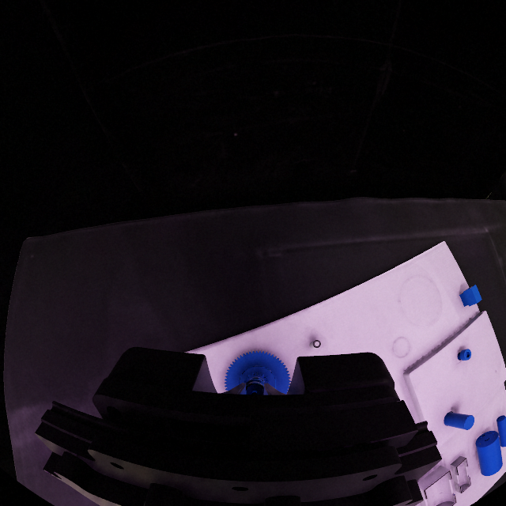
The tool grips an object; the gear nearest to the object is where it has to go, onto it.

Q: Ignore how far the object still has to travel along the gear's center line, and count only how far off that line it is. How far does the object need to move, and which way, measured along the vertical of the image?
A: 2.0 mm toward the bottom
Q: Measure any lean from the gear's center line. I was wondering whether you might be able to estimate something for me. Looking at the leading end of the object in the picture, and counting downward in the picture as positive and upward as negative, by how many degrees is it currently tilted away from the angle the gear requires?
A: -4°
